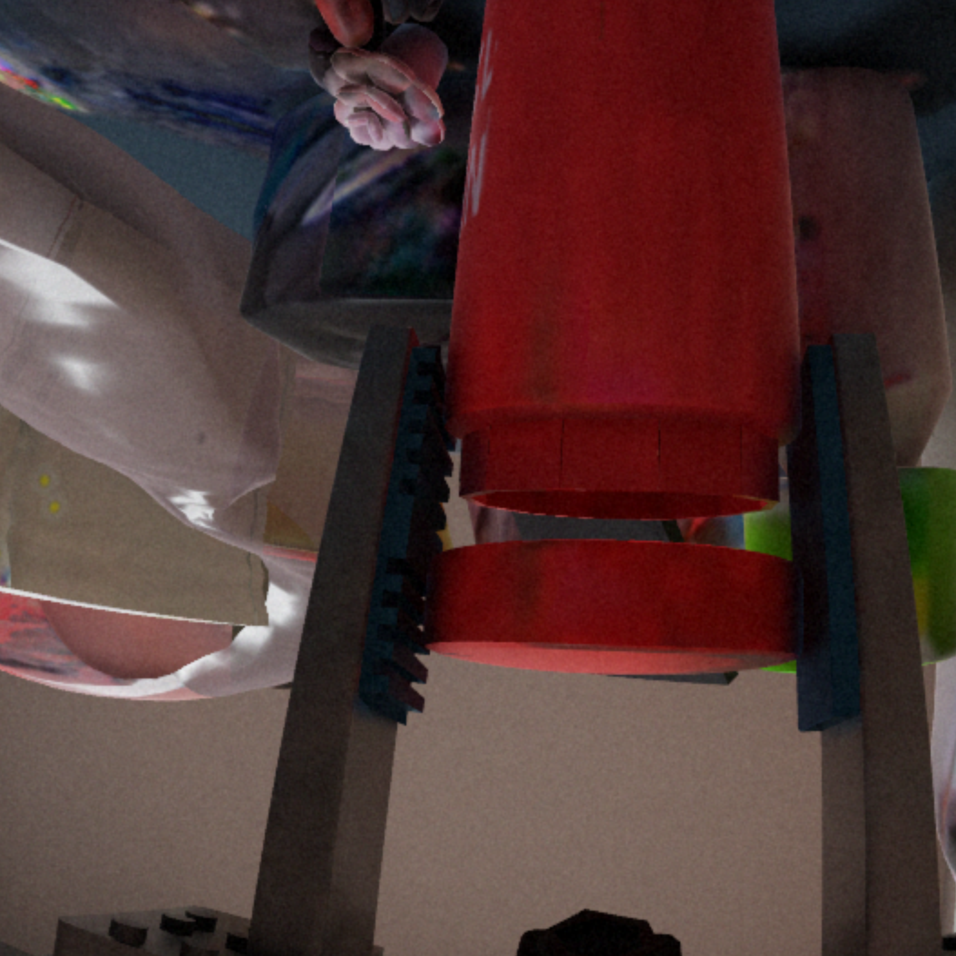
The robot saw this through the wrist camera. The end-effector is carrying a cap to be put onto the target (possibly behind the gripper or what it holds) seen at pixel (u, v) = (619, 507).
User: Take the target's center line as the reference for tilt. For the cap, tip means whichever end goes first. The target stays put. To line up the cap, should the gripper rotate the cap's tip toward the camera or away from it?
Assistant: Rotate the tip 8.6° toward the camera.
